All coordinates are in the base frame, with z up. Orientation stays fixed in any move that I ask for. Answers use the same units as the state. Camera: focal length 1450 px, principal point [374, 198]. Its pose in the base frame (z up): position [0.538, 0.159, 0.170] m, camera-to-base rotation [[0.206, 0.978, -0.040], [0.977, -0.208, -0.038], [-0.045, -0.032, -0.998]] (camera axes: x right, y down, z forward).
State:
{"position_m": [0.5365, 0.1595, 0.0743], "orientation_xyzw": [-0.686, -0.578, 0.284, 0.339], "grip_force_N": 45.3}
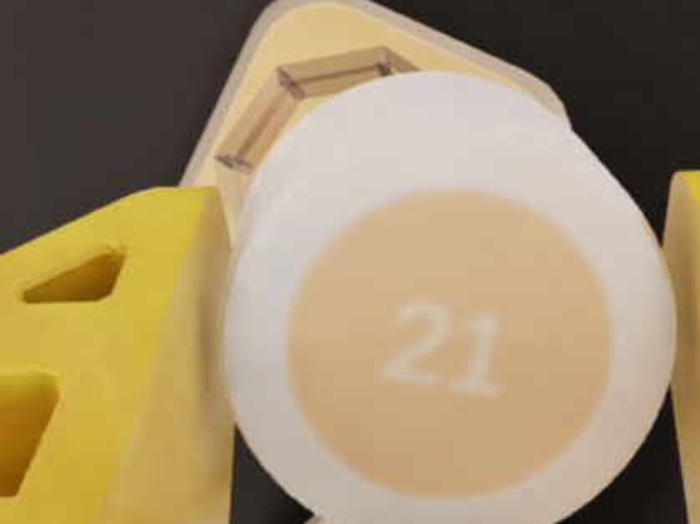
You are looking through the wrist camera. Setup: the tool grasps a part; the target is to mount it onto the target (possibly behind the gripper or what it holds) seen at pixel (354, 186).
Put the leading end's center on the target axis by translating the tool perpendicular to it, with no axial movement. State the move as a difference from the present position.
[-0.0070, -0.0047, 0.0000]
